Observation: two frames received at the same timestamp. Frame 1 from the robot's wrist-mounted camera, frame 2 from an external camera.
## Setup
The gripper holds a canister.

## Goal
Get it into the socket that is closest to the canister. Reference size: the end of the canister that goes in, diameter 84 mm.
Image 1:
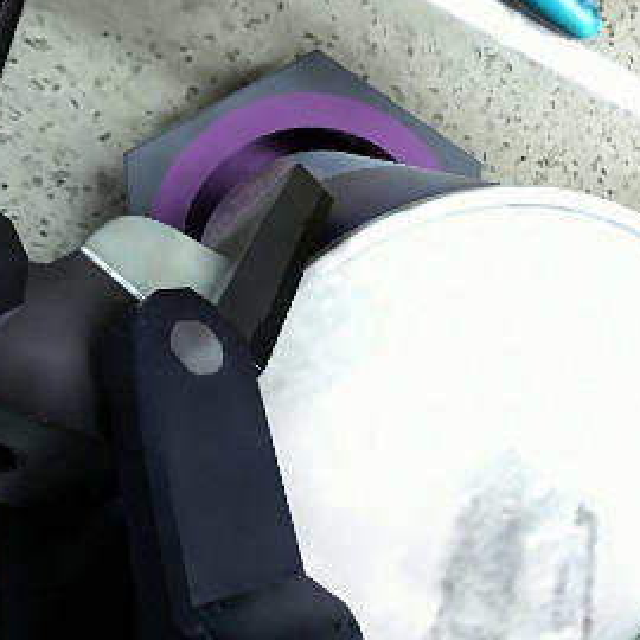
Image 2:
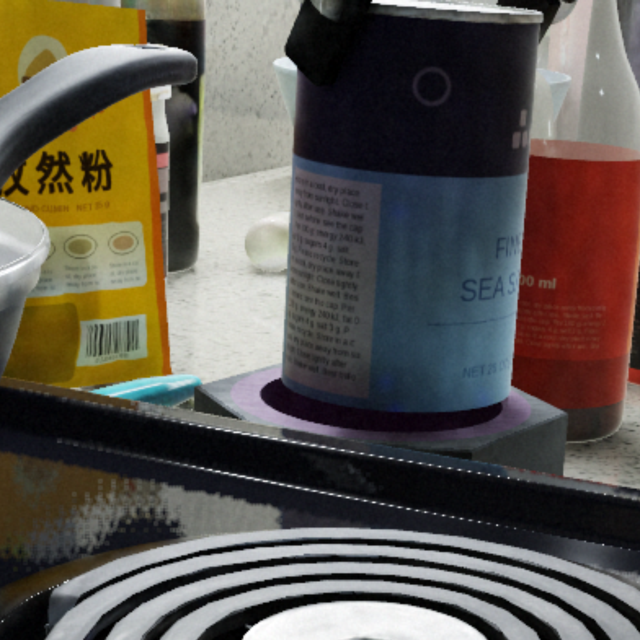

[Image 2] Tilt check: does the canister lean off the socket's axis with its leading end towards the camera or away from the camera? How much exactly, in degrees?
Towards, 1 deg
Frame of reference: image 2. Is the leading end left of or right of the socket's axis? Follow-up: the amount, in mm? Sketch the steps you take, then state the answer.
Leading end at x=396, y=382, socket at x=381, y=398
Gap along the axis ≈ 5.8 mm
Pushed straight in, it lands at x=395, y=398
Its miss has a component of 13.4 px right
Scale that way ≈ 2.73 px/mm
Offset = 13.4 / 2.73 = 4.9 mm
Final answer: Right, 4.9 mm
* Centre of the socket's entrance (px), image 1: x=314, y=260
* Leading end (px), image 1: x=324, y=278
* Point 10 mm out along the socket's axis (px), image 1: x=319, y=266
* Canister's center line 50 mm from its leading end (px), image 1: x=356, y=318
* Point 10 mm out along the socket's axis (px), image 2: x=383, y=372
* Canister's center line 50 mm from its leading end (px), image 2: x=404, y=248
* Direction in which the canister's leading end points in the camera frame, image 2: [-0.07, 0.97, 0.24]
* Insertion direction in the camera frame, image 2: [-0.08, 0.97, 0.25]
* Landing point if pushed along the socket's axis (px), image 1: x=321, y=274
